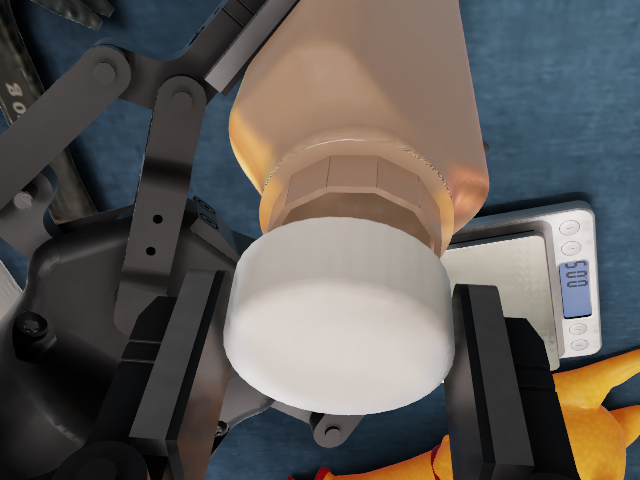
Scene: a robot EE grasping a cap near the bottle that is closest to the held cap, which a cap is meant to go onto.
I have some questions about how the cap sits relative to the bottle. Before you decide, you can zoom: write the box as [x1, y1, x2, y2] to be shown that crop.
[120, 60, 510, 450]
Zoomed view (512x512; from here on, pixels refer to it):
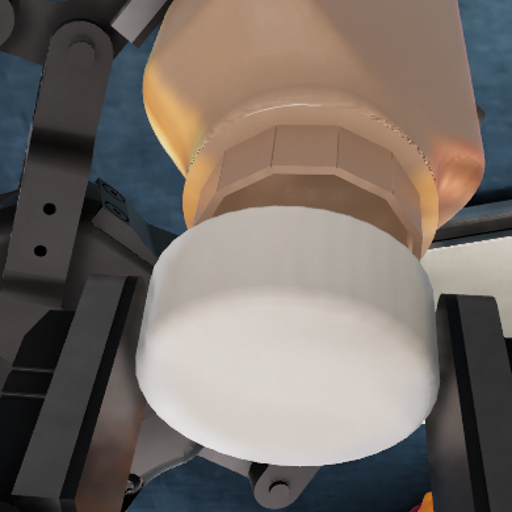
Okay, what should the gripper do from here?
Swing the cap's back end 7.0° towards the camera, pivoting on its leading end. Shift the cap 2 mm right. Then push it straight on.
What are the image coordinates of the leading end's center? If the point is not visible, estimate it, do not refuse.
[291, 303]
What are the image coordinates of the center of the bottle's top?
[306, 258]
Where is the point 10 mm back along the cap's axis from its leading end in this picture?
[287, 361]
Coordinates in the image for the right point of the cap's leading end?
[435, 314]
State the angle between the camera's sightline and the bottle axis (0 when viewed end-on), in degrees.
41.9
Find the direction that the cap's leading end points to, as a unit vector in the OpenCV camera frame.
[0.08, -0.74, 0.67]
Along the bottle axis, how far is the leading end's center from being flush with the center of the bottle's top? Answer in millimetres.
10 mm
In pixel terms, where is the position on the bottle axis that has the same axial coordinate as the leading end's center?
[302, 303]
